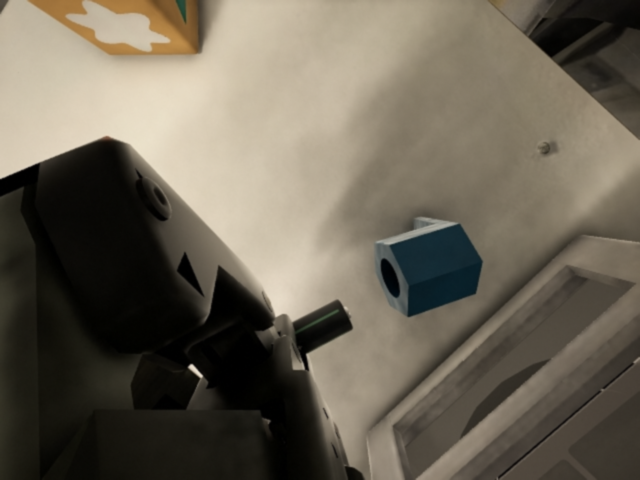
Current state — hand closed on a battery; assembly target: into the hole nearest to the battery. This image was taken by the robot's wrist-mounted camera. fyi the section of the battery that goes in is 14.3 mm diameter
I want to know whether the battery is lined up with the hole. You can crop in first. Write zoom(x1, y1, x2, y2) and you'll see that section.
zoom(270, 230, 460, 420)
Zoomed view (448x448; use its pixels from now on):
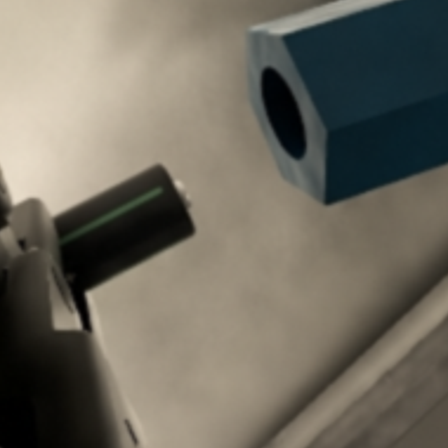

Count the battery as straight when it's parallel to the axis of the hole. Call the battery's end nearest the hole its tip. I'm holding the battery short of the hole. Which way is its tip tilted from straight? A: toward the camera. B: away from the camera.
A

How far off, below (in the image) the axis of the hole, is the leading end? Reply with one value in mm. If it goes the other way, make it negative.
8.1

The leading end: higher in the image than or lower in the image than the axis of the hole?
lower

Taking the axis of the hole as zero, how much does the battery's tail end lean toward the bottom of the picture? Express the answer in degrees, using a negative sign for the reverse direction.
8
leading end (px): (185, 192)
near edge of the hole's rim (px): (298, 106)
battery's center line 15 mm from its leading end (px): (110, 231)
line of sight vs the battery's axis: 87°
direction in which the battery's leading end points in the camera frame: [0.90, -0.44, 0.07]
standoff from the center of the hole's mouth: 22.1 mm
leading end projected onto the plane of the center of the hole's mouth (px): (297, 155)
